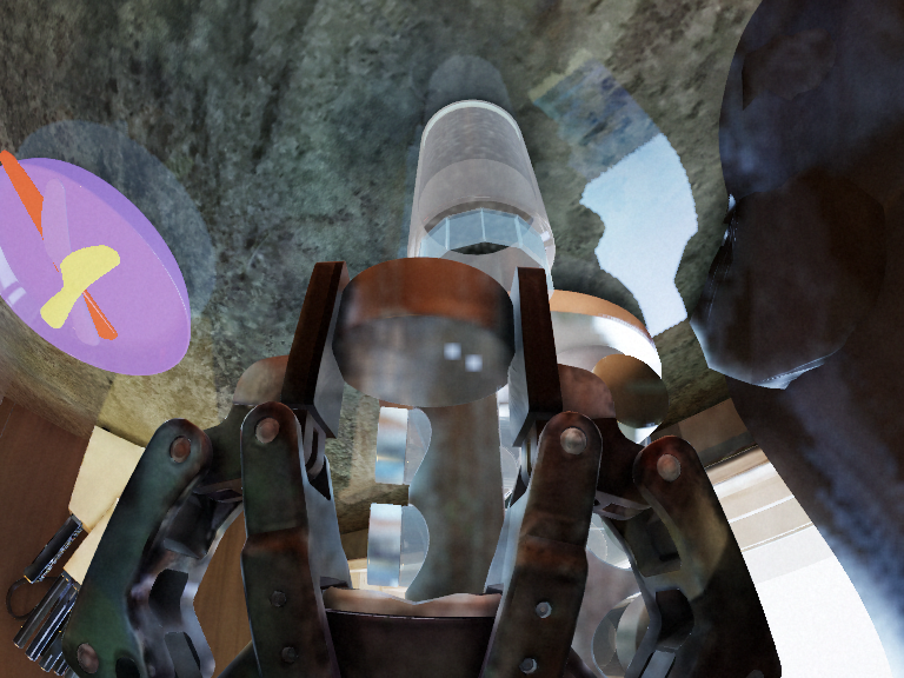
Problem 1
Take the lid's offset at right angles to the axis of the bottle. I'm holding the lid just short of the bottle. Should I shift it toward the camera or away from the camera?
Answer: I should shift it away from the camera.
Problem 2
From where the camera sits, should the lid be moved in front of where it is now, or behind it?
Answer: behind
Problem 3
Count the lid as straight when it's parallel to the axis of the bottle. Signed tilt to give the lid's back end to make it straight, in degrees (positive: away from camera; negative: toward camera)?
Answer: -6°
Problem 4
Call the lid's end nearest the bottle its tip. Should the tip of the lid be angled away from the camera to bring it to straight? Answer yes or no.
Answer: yes
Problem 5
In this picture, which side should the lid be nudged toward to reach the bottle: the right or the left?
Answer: It should be nudged toward the right.
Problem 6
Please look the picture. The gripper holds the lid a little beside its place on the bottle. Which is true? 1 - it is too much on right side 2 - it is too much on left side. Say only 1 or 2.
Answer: 2
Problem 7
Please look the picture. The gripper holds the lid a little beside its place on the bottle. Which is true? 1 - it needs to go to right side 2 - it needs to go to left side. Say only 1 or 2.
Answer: 1
